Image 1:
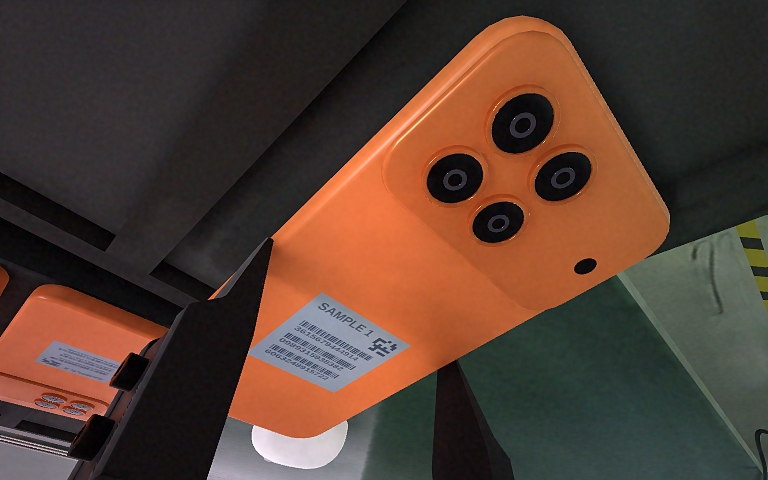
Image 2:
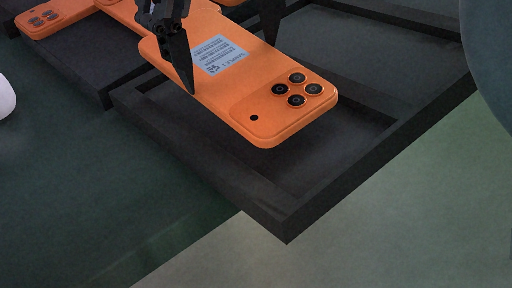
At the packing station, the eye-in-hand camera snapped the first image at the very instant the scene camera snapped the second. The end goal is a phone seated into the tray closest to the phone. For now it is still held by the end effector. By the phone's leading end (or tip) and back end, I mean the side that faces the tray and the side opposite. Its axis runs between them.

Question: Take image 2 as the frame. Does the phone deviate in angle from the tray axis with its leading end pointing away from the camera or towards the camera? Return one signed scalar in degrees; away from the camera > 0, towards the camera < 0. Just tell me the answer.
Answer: 10
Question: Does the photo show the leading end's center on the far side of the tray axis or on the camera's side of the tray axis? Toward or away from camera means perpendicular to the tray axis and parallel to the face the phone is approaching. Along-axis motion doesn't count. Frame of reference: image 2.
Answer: far side
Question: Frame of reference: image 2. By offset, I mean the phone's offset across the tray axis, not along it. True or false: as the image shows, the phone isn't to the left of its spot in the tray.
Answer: False
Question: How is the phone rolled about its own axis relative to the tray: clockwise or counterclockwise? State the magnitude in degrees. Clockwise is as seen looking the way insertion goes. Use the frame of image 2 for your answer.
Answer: 1 deg counterclockwise
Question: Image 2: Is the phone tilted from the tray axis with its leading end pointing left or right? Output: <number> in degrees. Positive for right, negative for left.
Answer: -6
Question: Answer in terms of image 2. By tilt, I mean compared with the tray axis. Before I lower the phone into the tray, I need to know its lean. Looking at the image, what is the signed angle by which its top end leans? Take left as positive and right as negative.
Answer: -6°
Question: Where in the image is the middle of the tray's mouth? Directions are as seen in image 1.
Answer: [395, 224]
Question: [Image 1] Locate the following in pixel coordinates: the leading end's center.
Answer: [369, 298]
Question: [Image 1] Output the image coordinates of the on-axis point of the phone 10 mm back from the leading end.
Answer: [370, 322]
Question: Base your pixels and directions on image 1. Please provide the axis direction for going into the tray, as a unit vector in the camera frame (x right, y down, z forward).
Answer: [0.09, -0.72, 0.69]
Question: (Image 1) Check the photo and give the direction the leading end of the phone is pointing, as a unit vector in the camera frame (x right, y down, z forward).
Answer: [-0.05, -0.62, 0.78]
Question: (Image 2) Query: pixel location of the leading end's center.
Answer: [232, 74]
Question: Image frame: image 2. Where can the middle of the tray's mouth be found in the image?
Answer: [251, 104]
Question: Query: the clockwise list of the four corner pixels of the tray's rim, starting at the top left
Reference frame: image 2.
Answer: [132, 89], [220, 41], [402, 123], [297, 200]
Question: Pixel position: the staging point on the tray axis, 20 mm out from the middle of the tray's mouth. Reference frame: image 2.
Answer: [246, 83]
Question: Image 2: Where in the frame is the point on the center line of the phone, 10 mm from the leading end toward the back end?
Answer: [231, 64]
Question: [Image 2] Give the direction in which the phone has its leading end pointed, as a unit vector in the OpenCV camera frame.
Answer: [0.07, 0.69, 0.72]
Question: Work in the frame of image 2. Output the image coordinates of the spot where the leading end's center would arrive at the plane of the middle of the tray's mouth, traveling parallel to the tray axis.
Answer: [239, 101]
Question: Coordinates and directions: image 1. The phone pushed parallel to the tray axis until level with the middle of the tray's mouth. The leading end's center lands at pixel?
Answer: [377, 242]
